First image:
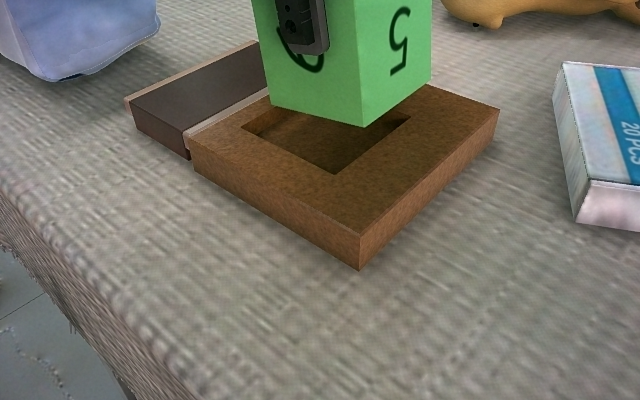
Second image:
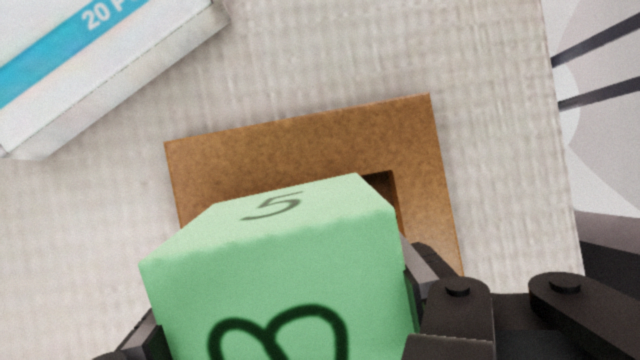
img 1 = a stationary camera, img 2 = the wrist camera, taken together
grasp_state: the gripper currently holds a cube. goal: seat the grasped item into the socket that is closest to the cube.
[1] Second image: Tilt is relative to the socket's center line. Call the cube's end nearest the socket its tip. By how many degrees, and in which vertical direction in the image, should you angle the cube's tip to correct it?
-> 8.7° down
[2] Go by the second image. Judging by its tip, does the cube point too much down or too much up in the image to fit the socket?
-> up
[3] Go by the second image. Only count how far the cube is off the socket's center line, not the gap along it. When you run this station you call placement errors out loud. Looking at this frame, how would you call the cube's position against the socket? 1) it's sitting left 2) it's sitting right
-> 1
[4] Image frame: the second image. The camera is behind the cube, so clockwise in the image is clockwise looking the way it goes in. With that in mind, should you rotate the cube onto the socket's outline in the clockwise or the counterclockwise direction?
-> Rotate it in the clockwise direction.
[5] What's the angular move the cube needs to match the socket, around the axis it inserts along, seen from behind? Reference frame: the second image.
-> 1.5 degrees clockwise
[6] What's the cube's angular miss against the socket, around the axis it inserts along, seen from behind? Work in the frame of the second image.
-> 1.5 degrees counterclockwise
